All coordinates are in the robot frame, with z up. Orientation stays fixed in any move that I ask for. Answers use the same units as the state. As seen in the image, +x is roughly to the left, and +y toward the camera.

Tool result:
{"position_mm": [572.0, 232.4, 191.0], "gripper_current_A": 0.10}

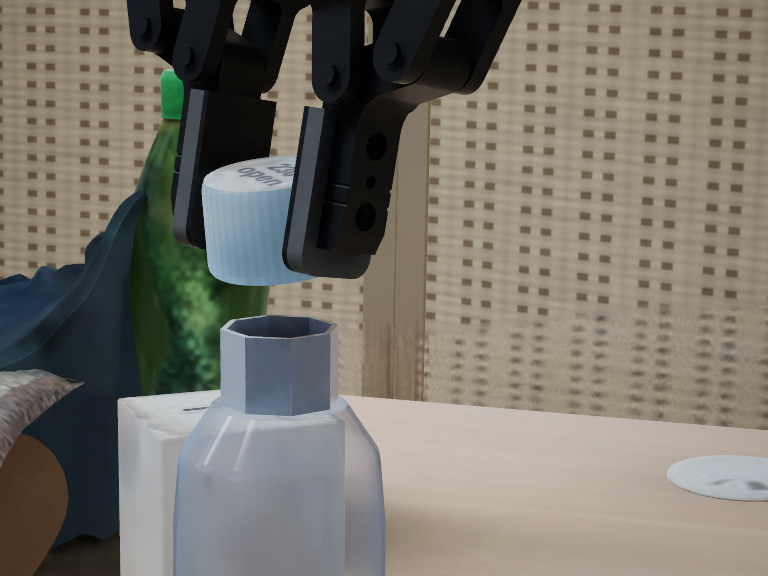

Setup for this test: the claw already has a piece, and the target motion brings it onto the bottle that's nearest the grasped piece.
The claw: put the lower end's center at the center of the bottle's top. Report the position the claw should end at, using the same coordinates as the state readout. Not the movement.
[572.2, 232.2, 175.6]
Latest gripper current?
0.10 A
